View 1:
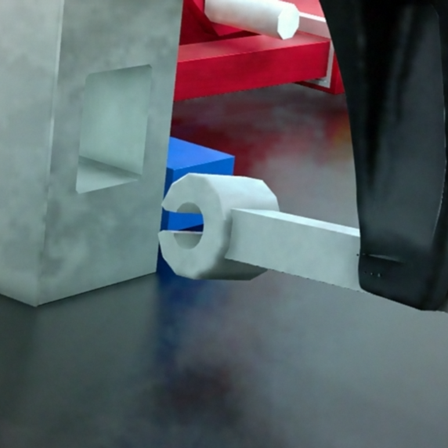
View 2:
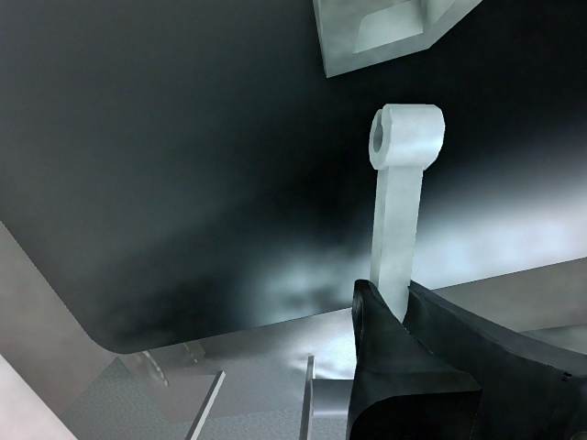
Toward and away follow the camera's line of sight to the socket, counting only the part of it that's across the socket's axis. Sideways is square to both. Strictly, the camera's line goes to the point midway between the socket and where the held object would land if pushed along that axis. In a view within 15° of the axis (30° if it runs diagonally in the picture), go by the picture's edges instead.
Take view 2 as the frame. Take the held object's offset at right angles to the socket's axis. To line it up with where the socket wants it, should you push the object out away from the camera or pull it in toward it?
Pull in

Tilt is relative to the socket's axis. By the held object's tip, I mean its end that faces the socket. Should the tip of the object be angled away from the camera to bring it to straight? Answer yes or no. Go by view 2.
no

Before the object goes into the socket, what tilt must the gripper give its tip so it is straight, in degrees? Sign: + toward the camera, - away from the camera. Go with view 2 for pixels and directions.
+11°

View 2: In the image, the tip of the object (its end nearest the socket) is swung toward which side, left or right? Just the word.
right
